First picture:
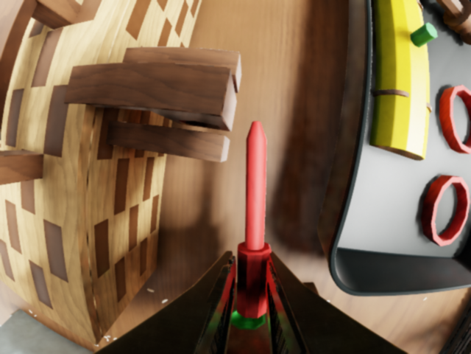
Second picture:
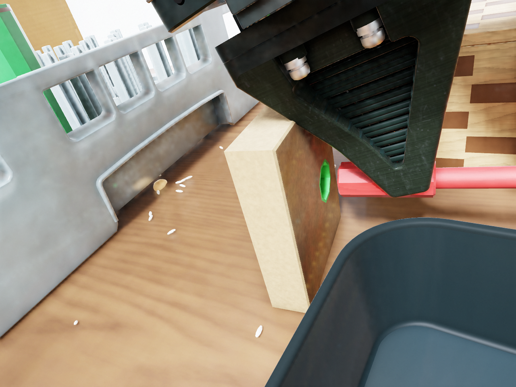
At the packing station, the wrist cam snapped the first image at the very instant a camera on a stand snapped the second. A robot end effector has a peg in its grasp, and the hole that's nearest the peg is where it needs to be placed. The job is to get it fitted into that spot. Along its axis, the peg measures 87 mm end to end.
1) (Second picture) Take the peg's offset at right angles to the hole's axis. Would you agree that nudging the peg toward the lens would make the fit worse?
Yes
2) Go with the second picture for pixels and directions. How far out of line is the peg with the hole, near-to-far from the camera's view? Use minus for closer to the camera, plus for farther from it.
-2.4 mm
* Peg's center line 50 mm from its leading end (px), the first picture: [255, 214]
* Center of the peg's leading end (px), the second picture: [340, 179]
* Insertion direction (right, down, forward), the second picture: [-0.90, -0.03, 0.43]
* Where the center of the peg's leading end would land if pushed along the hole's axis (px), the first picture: [250, 320]
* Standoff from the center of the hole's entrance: 7.2 mm
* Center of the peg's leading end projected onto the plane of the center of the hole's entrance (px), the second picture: [324, 179]
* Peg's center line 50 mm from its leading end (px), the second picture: [478, 177]
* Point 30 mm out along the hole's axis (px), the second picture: [398, 181]
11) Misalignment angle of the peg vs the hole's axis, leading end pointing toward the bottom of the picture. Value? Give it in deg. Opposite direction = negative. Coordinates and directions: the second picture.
1
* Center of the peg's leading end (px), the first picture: [251, 309]
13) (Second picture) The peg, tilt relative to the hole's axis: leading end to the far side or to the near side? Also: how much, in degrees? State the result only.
0°
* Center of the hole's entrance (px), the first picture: [247, 317]
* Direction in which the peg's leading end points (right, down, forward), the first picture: [0.00, 0.99, 0.12]
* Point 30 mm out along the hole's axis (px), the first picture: [250, 269]
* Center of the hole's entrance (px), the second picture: [325, 181]
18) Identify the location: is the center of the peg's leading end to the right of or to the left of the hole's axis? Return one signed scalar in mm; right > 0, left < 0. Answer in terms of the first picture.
1.8
